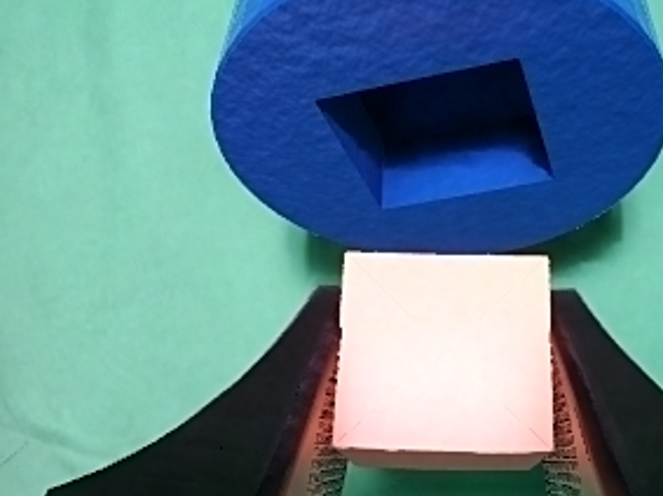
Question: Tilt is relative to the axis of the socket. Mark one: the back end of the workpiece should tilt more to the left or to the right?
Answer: right

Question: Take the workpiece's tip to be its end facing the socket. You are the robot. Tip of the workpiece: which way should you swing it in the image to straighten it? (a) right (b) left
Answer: b

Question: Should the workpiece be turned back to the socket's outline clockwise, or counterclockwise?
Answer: counterclockwise

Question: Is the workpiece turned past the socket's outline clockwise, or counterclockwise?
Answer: clockwise

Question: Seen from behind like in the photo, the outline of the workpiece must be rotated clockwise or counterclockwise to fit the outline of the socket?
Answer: counterclockwise

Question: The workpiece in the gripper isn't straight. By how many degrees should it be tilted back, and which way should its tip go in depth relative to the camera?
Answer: 9°, tip away from the camera

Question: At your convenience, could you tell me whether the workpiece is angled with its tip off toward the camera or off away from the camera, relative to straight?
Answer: Toward

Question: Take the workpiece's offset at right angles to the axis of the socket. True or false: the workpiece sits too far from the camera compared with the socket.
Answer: True

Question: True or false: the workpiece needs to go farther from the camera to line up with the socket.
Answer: False

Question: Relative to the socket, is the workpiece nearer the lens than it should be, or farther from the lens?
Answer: Farther
